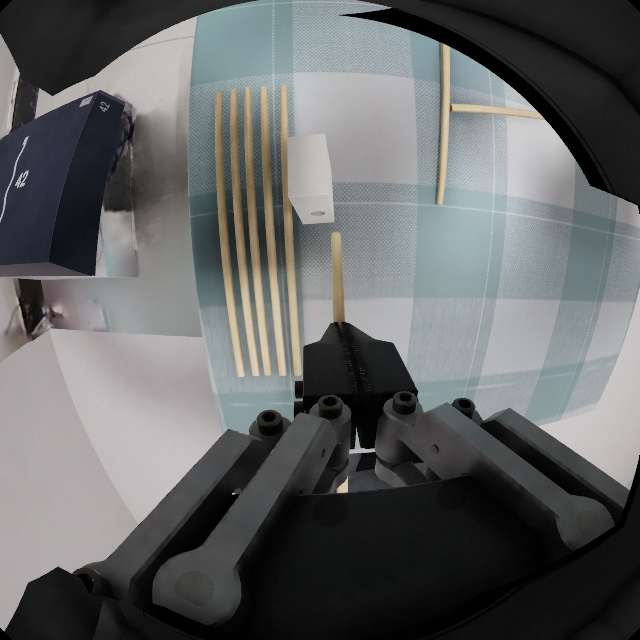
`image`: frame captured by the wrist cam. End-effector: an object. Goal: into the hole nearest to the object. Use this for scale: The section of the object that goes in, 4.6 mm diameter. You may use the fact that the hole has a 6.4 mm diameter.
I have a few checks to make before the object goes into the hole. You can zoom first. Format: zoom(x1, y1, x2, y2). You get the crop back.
zoom(270, 170, 410, 310)
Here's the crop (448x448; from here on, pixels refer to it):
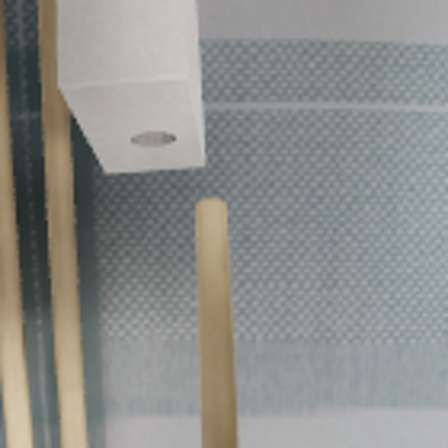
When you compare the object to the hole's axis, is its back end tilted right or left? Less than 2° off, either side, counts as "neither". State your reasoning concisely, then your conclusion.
Leading end at (210, 199)
30 mm back along its center line: (219, 421)
If it were straight, that would be at (221, 421)
The difference has a component of 2.3 px left
At about 7.58 px/mm, that's 2.3 / 7.58 = 0.3 mm
Its back end leans asin(0.3 / 30) = 1° that way, so its leading end points right
Final answer: neither
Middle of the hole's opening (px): (153, 139)
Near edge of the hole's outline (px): (152, 131)
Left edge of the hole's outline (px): (130, 140)
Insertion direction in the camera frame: [-0.04, -1.00, -0.01]
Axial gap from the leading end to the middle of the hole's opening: 10.7 mm
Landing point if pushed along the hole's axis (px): (206, 126)
